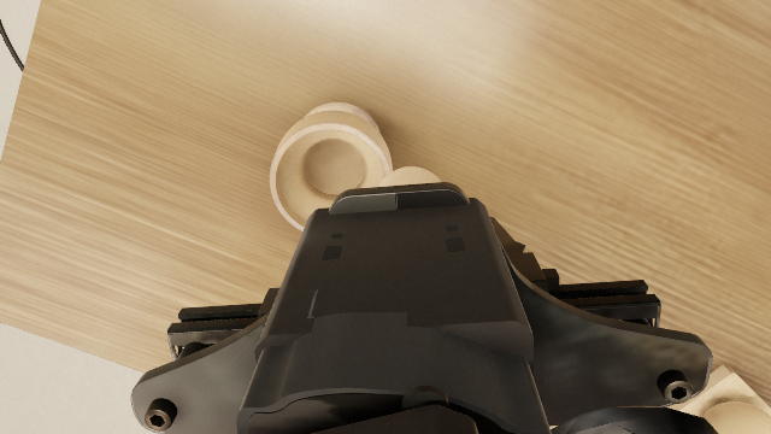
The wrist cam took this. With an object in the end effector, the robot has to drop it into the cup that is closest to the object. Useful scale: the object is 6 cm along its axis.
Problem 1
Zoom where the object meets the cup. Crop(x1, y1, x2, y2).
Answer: crop(110, 0, 520, 410)
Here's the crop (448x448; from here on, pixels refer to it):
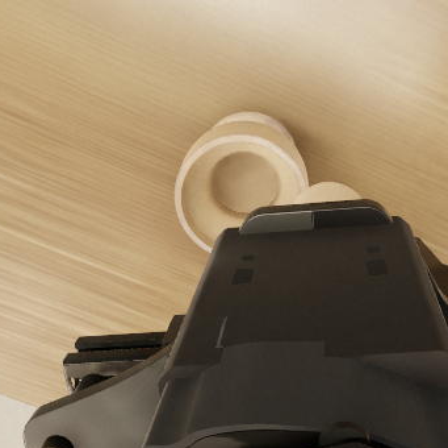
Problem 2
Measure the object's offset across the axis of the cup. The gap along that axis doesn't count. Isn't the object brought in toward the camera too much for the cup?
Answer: Yes
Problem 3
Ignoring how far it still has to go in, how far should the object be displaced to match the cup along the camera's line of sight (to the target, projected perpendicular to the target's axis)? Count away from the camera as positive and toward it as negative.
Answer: +2 mm
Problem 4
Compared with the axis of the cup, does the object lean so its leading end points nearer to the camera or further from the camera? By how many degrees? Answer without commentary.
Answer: 0.6° nearer
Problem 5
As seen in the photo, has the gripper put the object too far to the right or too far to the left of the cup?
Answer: It has put it too far to the right.
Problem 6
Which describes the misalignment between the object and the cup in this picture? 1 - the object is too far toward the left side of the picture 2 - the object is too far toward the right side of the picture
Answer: 2
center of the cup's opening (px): (241, 200)
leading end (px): (328, 219)
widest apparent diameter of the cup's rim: 120 px
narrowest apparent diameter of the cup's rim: 113 px
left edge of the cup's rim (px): (181, 200)
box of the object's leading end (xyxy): [289, 181, 368, 255]
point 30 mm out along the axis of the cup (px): (235, 230)
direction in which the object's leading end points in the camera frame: [0.05, -0.37, 0.93]
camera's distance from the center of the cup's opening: 23.0 cm
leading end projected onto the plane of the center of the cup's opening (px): (324, 194)
